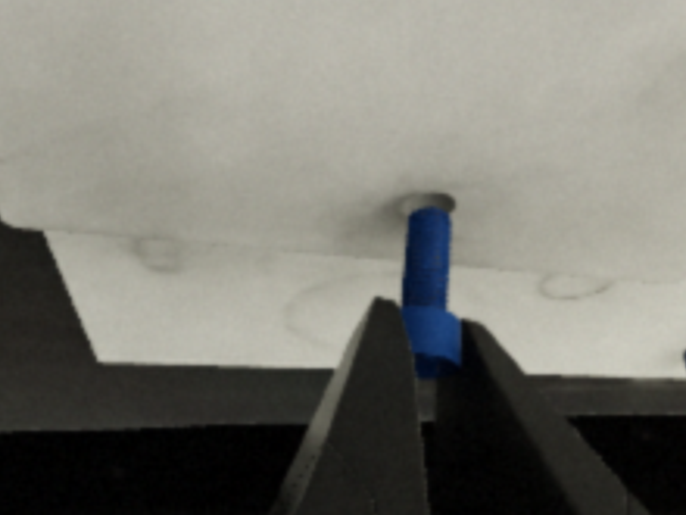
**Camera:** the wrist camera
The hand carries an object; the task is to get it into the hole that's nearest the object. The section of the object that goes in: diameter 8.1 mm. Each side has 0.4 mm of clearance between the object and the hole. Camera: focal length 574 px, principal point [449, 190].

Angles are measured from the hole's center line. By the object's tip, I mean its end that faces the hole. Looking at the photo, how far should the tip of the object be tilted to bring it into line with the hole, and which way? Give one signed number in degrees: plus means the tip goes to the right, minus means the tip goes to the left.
-7°
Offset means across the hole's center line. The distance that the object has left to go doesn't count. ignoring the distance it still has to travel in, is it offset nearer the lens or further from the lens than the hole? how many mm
nearer the lens, 1.8 mm
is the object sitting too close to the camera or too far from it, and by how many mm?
too close to the camera, 1.8 mm
